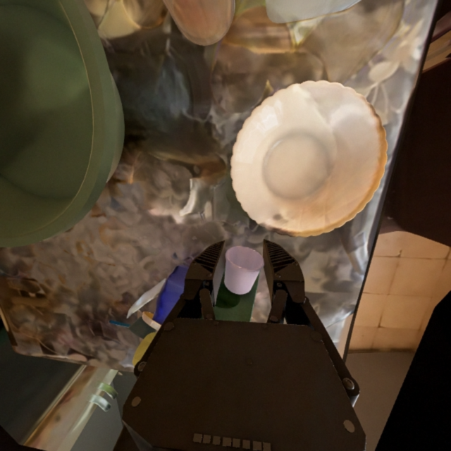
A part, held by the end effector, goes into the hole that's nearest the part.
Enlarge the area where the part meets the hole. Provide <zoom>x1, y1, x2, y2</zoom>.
<zoom>170, 230, 270, 330</zoom>
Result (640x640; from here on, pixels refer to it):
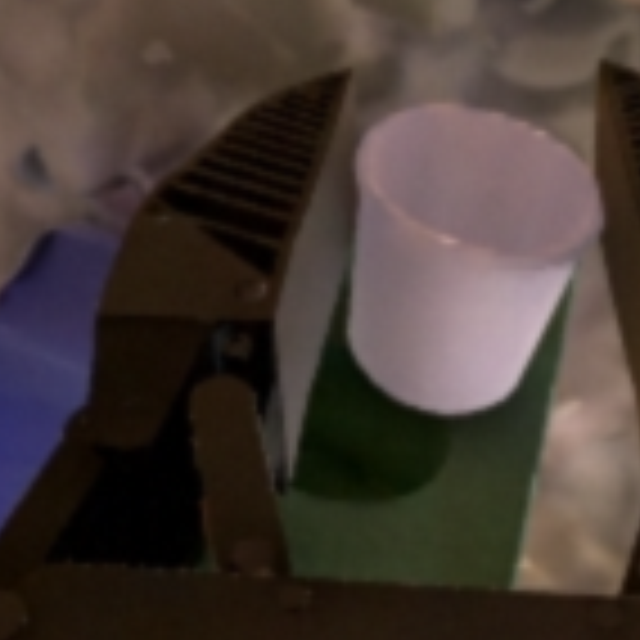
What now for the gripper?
Swing the part's tail end 8° to the far side, pivoting on its leading end. Shift the part 12.9 mm left and 18.7 mm to the near side. Then push it straight in.
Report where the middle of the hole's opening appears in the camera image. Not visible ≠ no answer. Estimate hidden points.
[335, 415]
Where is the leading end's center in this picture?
[433, 351]
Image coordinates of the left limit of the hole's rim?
[224, 382]
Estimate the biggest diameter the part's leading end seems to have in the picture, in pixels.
174 px
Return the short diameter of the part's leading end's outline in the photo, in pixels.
119 px
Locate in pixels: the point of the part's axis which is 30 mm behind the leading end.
[471, 213]
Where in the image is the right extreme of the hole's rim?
[449, 449]
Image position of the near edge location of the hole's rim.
[311, 495]
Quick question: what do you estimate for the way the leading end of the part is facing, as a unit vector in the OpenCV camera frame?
[-0.18, 0.88, 0.44]
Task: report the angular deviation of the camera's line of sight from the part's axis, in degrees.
48°
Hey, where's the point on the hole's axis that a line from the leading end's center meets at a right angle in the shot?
[340, 395]
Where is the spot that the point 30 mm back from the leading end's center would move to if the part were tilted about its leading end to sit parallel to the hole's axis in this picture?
[474, 200]
